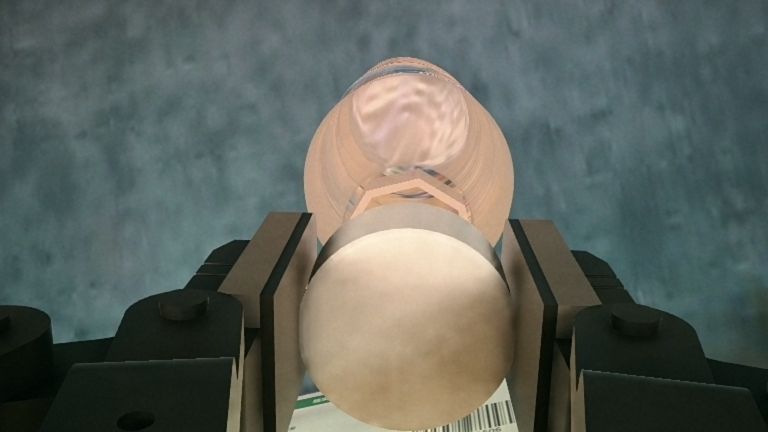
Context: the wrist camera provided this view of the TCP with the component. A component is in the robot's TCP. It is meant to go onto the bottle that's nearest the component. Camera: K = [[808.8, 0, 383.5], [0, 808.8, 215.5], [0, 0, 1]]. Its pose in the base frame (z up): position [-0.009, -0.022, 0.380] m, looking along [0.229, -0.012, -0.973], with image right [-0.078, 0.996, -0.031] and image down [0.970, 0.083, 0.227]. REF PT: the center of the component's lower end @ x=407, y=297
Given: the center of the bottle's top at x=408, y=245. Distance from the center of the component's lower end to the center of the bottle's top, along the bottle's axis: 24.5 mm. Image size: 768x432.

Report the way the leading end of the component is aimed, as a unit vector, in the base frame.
[-0.06, 0.00, -1.00]
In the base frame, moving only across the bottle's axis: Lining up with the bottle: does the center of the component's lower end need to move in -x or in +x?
-x
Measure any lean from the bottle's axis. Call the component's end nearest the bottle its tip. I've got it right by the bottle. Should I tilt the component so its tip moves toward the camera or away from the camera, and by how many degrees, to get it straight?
Tip away from the camera, 3°
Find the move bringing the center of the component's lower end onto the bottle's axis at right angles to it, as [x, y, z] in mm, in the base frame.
[-1.6, -0.1, 0.0]
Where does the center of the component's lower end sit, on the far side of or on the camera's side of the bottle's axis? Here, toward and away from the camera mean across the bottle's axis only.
Far side
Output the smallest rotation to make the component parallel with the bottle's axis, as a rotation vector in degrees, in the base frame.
[0, -3, 0]
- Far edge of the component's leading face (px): x=407, y=387
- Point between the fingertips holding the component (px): x=407, y=290
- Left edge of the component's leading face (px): x=308, y=296
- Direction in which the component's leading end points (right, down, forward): [0.03, -0.28, 0.96]
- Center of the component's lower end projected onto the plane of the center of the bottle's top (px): x=407, y=254
